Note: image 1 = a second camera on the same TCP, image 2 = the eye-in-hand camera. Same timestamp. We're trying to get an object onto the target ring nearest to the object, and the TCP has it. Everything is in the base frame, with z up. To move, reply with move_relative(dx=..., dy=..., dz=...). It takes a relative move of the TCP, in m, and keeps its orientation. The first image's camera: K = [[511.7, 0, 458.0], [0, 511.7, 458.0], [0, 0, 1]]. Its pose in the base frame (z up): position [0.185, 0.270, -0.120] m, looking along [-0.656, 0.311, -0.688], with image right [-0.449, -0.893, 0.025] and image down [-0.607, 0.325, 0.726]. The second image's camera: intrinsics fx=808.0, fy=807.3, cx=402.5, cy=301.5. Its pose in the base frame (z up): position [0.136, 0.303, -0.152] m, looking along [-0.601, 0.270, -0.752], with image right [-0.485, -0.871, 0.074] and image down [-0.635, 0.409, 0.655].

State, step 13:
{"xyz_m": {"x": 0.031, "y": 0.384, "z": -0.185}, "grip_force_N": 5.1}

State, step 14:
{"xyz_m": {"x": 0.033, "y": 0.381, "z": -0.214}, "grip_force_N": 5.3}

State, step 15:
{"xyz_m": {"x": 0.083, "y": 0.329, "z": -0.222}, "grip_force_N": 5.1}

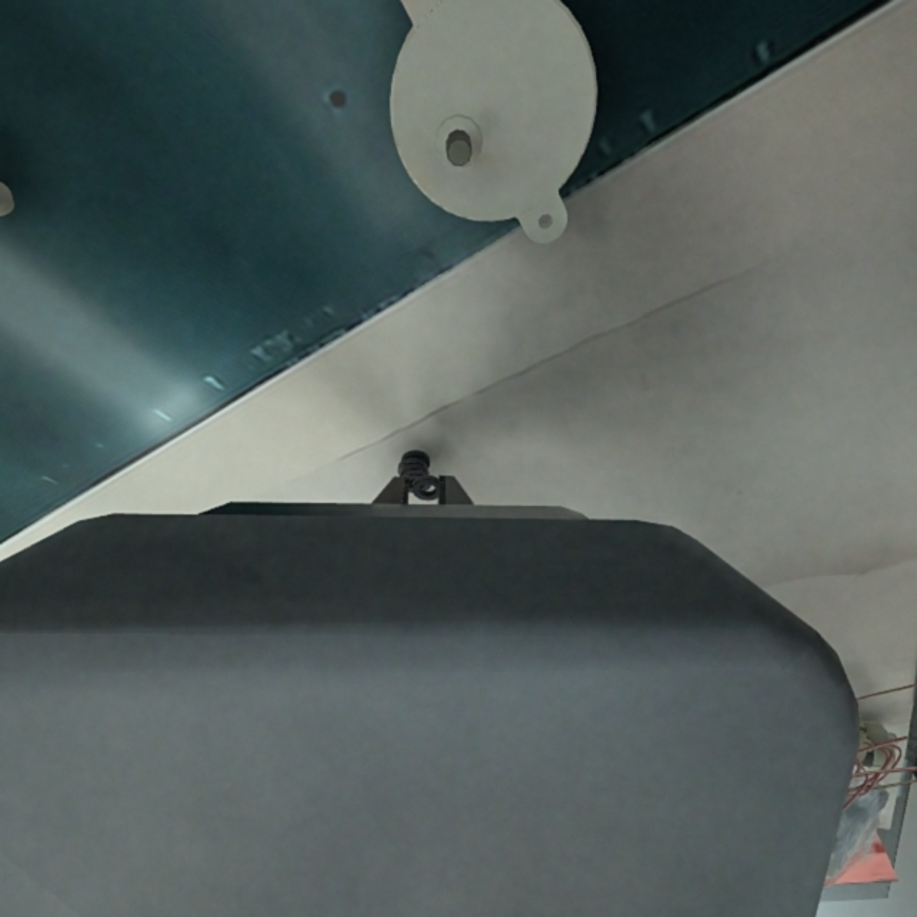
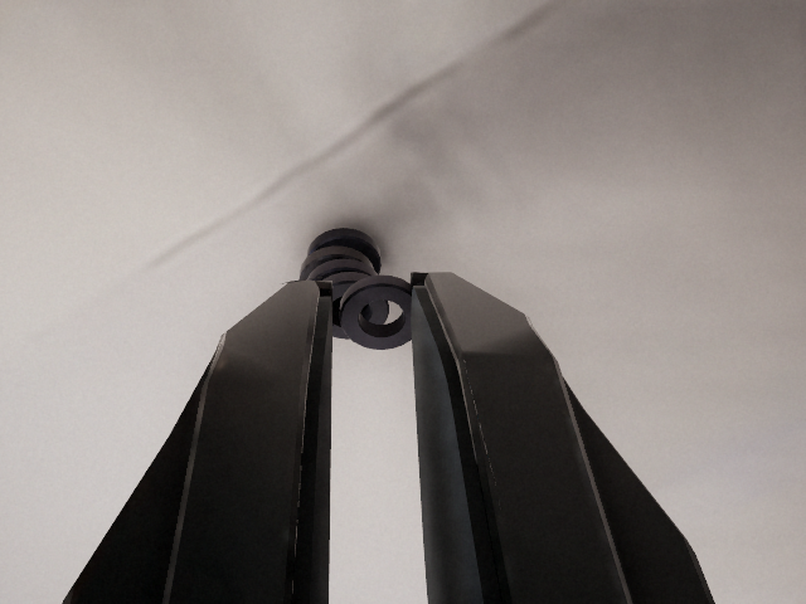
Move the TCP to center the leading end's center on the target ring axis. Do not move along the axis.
move_relative(dx=-0.001, dy=0.005, dz=0.000)
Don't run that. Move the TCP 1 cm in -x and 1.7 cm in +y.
move_relative(dx=-0.010, dy=0.017, dz=0.000)
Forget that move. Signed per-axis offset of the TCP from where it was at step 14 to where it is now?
{"x": 0.050, "y": -0.052, "z": -0.008}
